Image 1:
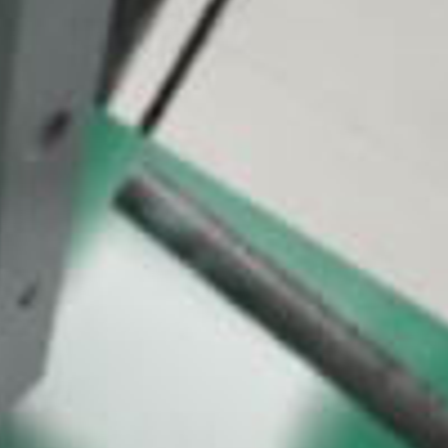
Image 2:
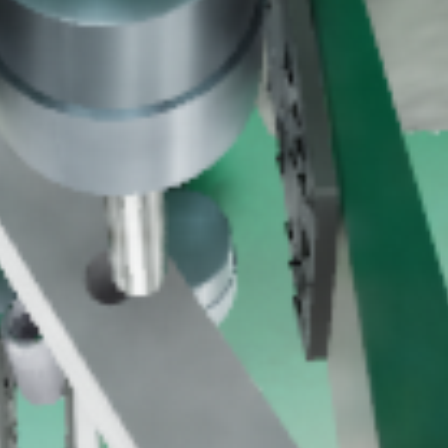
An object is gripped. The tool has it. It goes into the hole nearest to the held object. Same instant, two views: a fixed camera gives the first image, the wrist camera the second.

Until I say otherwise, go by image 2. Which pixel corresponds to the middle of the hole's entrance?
(112, 276)

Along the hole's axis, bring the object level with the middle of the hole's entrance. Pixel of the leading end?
(144, 307)

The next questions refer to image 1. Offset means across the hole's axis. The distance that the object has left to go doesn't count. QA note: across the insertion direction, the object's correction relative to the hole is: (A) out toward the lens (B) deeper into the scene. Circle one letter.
B

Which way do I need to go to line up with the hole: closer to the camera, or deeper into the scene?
Deeper into the scene.

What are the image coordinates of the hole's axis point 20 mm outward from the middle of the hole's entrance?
(161, 225)

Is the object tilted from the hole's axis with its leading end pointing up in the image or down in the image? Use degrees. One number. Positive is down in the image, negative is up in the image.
-1

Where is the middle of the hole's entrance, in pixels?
(48, 136)

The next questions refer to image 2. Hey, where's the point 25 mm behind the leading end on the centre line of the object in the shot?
(133, 193)

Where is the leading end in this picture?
(139, 268)

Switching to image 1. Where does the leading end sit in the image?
(131, 184)

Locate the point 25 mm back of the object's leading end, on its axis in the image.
(283, 306)

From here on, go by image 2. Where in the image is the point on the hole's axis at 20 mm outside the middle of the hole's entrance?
(103, 222)

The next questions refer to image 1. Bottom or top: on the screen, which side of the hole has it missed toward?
top

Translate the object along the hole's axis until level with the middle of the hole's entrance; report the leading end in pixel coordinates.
(44, 116)

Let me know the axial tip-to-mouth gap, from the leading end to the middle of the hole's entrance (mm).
15.0

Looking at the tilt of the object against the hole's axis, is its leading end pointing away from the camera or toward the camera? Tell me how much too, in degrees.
1 degree away

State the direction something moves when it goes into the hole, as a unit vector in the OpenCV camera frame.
[-0.77, -0.58, 0.25]

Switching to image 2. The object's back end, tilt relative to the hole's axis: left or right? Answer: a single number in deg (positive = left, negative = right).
-1
